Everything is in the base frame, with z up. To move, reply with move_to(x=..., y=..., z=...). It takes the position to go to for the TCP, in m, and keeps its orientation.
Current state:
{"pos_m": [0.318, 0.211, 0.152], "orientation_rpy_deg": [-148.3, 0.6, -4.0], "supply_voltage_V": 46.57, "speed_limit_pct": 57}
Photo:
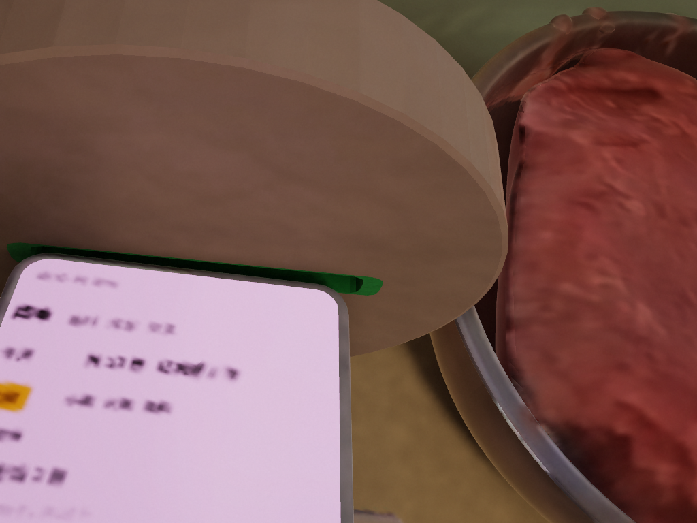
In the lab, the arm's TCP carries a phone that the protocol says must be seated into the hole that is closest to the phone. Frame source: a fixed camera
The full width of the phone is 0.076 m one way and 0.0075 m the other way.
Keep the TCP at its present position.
move_to(x=0.318, y=0.211, z=0.152)
